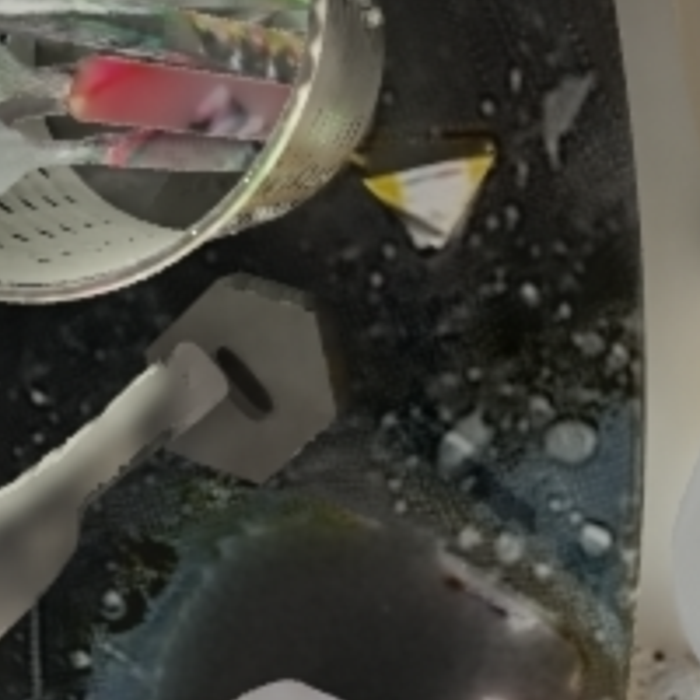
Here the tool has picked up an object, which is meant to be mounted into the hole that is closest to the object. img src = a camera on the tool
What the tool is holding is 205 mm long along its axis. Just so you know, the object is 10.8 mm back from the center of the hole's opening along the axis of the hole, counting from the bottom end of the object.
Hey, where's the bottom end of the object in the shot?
(209, 362)
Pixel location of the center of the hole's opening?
(239, 384)
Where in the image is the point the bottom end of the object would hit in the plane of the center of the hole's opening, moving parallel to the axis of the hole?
(219, 356)
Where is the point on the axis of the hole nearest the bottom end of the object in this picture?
(229, 391)
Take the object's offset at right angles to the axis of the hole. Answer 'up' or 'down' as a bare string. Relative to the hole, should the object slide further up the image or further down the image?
down
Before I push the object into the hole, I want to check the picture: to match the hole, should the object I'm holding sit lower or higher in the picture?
lower
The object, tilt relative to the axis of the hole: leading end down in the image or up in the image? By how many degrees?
up, 3 degrees
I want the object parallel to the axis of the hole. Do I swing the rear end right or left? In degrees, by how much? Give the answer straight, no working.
left, 2 degrees
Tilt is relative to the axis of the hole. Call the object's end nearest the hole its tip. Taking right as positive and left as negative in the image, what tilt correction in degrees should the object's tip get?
2°
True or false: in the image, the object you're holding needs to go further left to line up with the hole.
False
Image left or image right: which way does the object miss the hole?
Image left
